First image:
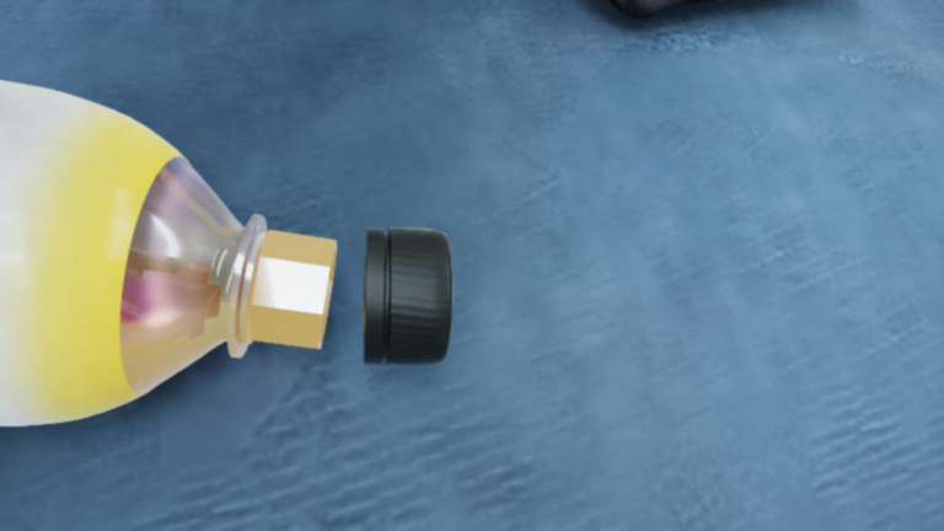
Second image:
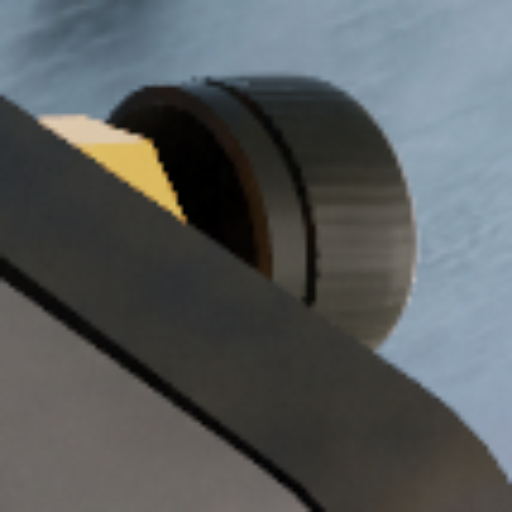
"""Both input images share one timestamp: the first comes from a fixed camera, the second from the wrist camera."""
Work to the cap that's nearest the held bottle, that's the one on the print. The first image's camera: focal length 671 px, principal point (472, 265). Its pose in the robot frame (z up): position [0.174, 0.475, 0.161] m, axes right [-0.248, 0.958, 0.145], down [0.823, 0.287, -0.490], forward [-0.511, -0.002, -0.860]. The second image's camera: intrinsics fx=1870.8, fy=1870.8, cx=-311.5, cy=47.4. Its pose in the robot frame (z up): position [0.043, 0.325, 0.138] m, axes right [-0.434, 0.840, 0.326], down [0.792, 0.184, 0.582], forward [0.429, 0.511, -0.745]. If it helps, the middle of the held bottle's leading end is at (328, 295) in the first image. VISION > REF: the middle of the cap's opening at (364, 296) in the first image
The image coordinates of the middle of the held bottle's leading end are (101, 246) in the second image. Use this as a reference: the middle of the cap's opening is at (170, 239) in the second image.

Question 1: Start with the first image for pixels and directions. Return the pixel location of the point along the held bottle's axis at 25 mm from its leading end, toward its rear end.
(204, 279)
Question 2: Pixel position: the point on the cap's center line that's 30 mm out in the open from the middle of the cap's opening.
(216, 294)
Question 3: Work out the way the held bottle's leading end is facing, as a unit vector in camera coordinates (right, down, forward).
[0.98, 0.14, 0.16]
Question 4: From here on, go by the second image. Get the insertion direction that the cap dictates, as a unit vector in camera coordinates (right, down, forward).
[0.93, -0.08, 0.35]
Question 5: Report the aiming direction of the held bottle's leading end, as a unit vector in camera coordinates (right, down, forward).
[0.89, -0.02, 0.46]
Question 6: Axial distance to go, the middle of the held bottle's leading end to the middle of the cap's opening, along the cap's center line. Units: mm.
7.5 mm
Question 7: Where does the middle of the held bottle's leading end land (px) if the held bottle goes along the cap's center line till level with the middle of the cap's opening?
(169, 237)
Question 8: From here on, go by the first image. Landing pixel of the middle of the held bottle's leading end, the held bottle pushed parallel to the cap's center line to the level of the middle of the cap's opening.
(364, 296)
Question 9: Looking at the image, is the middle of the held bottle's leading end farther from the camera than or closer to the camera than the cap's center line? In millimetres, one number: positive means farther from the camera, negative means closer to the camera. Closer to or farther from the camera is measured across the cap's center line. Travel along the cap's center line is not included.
0.2
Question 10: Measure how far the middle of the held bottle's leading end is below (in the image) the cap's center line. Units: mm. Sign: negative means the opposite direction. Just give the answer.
0.0
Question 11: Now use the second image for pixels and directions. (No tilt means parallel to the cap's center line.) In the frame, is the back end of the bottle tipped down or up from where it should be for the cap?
up
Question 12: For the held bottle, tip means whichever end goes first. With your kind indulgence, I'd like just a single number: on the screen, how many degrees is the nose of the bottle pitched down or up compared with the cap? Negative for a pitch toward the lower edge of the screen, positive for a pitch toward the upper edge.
-2°
